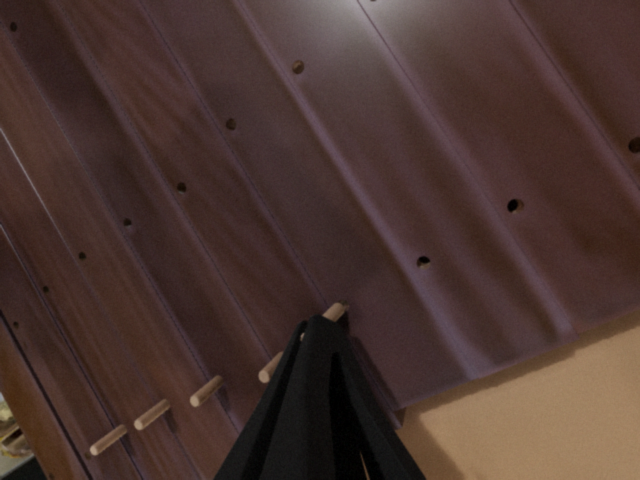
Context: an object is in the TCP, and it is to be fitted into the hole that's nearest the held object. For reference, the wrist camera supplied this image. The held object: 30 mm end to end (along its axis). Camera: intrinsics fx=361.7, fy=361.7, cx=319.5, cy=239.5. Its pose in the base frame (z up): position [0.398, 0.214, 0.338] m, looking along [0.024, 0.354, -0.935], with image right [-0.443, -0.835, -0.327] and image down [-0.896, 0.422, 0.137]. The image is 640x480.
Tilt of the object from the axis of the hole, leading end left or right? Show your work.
Leading end at (339, 308)
10 mm back along its center line: (329, 317)
If it were straight, that would be at (332, 315)
The difference has a component of 3.0 px left
At about 2.36 px/mm, that's 3.0 / 2.36 = 1.3 mm
Its back end leans asin(1.3 / 10) = 7° that way, so its leading end points right
Final answer: Right
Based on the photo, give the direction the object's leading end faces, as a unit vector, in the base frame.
[0.03, -0.16, -0.99]
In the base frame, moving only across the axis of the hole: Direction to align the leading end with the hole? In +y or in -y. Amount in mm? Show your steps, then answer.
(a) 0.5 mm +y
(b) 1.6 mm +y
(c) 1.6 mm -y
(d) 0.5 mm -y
Move right ≈ 1.3 mm, along [-0.47, -0.88, 0.00]
Move down in the image ≈ -0.9 mm, along [-0.88, 0.47, 0.00]
y: 1.3 × -0.88 + -0.9 × 0.47 = -1.6 mm
Final answer: c
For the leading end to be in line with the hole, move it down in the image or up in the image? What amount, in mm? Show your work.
Leading end at (339, 308), hole at (343, 305)
Gap along the axis ≈ 1.4 mm
Pushed straight in, it lands at (340, 307)
Its miss has a component of 1.9 px down in the image
Scale that way ≈ 2.21 px/mm
Offset = 1.9 / 2.21 = 0.9 mm
Final answer: Up, 0.9 mm
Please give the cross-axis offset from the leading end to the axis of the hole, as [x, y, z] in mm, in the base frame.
[0.1, -1.6, 0.0]
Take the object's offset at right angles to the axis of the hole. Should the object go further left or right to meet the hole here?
right
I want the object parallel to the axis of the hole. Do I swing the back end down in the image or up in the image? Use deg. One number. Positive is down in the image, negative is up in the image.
-6
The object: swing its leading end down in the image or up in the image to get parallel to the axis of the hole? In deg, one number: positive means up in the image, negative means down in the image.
-6
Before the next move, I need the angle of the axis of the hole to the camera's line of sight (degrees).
24°
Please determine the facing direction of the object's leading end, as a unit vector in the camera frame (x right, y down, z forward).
[0.44, -0.23, 0.87]
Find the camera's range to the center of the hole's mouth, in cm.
16.0 cm
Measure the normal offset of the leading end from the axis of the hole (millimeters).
1.6 mm
